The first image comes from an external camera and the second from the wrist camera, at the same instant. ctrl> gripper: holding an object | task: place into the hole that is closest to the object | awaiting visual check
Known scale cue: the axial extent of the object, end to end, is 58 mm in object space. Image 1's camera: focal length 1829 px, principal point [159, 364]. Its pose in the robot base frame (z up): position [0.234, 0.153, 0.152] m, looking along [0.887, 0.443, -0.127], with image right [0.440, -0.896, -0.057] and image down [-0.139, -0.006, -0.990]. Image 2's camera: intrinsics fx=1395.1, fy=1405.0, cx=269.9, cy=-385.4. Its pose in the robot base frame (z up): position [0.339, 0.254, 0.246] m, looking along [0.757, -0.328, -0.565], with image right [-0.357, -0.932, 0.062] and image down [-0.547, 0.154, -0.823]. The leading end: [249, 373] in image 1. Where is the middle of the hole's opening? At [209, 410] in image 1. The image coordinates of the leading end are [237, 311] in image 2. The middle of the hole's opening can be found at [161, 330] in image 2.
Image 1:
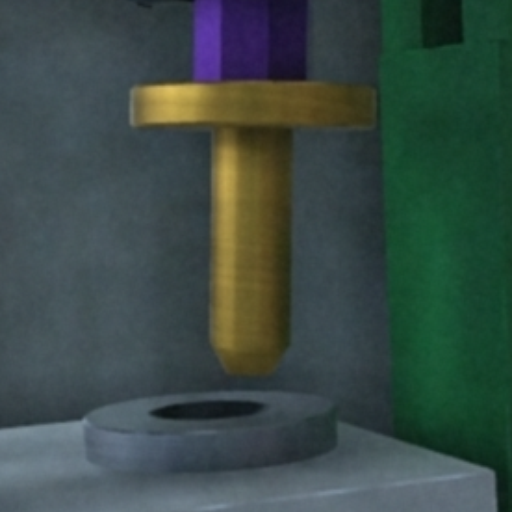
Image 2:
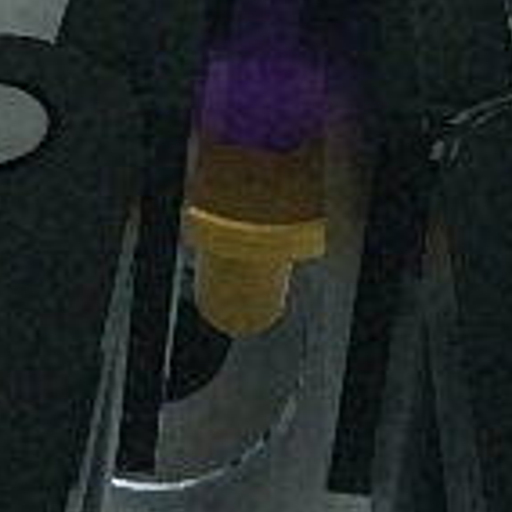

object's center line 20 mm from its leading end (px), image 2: [255, 159]
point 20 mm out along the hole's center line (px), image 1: [198, 214]
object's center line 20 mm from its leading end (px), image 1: [252, 169]
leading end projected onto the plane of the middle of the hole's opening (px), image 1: [252, 415]
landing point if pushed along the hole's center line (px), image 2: [235, 337]
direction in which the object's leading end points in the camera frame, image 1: [-0.01, 1.00, 0.10]
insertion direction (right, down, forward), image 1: [0.06, 0.99, 0.13]

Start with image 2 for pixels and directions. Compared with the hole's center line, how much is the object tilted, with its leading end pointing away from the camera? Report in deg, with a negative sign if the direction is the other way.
-4
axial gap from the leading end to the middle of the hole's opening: 4 mm
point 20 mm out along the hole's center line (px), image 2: [165, 197]

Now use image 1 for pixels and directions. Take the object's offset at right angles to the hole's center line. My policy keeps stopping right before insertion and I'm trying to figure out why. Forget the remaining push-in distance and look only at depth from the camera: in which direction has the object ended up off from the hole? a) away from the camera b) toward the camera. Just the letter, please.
b

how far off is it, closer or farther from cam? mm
closer, 5 mm
